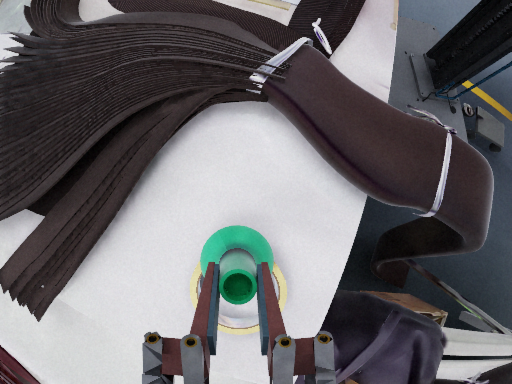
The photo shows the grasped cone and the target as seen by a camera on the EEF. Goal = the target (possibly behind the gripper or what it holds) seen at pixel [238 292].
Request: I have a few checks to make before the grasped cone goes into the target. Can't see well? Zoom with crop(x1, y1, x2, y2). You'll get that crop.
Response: crop(90, 80, 370, 360)
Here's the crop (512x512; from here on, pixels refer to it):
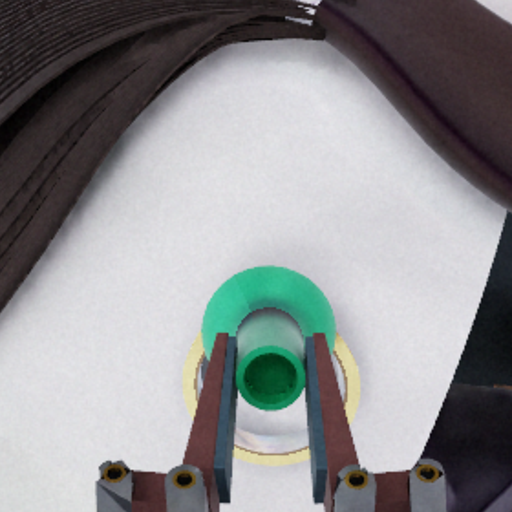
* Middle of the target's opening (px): [270, 388]
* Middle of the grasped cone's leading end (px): [268, 332]
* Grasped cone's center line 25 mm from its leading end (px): [269, 342]
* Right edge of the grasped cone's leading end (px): [335, 331]
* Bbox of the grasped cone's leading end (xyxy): [202, 265, 335, 395]
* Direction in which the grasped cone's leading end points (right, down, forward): [-0.08, 0.07, 0.99]
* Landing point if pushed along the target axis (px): [269, 330]
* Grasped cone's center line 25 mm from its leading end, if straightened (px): [266, 341]
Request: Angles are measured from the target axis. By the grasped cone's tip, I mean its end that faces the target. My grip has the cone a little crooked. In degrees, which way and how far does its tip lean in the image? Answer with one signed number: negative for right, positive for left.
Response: 4°
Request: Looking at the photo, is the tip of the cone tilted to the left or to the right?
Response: To the left.
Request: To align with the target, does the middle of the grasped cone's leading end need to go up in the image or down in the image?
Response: Down
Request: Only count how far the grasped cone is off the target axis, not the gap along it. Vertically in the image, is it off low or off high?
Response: High
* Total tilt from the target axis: 4°
